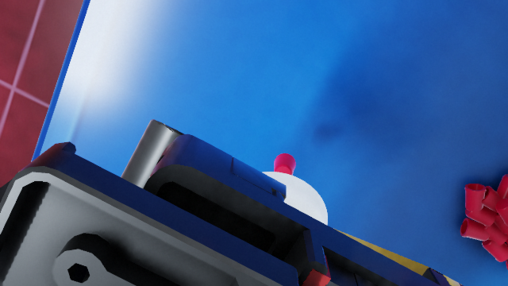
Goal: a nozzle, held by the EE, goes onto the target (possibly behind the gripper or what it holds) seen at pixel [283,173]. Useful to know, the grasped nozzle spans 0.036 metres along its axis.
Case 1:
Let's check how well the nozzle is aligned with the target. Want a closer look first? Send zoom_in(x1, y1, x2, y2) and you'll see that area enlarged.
zoom_in(210, 126, 370, 286)
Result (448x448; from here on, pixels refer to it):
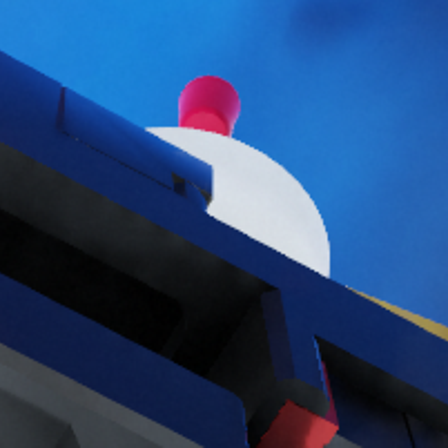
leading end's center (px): (180, 249)
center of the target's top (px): (204, 132)

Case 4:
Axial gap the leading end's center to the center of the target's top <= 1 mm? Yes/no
no
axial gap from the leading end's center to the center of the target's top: 38.7 mm

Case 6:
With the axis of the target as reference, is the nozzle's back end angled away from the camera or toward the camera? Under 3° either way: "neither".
away

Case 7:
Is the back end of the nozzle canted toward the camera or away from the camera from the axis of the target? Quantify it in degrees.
away, 11°

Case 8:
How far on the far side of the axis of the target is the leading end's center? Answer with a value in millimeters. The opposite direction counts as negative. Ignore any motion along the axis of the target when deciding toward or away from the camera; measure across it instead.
-2.2

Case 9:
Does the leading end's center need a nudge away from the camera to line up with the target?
yes
